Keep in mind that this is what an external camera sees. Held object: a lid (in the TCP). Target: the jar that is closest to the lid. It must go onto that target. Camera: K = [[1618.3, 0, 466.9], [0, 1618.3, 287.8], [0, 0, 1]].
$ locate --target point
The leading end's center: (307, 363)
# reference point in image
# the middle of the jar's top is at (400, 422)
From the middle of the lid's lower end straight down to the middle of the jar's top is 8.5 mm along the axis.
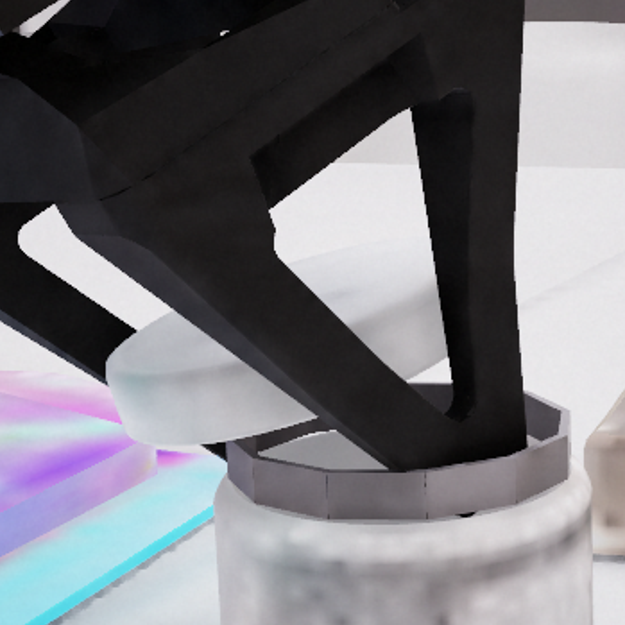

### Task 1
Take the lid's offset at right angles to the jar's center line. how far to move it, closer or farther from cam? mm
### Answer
closer, 7.5 mm

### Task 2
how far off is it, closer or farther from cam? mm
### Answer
farther, 7.5 mm

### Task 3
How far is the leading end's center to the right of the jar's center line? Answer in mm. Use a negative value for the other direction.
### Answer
-14.3

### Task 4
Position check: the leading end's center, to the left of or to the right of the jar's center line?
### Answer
Left

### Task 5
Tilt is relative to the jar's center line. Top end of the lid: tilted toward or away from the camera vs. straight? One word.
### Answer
toward

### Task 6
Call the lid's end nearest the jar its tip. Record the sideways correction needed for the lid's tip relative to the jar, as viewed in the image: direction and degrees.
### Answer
Left, 15°

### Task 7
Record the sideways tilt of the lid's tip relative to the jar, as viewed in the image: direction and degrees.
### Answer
Right, 15°

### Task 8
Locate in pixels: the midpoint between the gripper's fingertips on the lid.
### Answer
(376, 468)

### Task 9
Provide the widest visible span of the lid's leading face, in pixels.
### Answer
384 px

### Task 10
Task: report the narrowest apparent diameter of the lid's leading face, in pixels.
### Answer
98 px

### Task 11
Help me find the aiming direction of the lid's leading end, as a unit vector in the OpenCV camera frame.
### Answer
[0.29, 0.93, 0.24]

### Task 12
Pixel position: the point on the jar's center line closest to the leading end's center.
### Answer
(398, 369)

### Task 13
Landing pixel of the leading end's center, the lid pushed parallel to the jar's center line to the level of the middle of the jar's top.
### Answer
(309, 414)
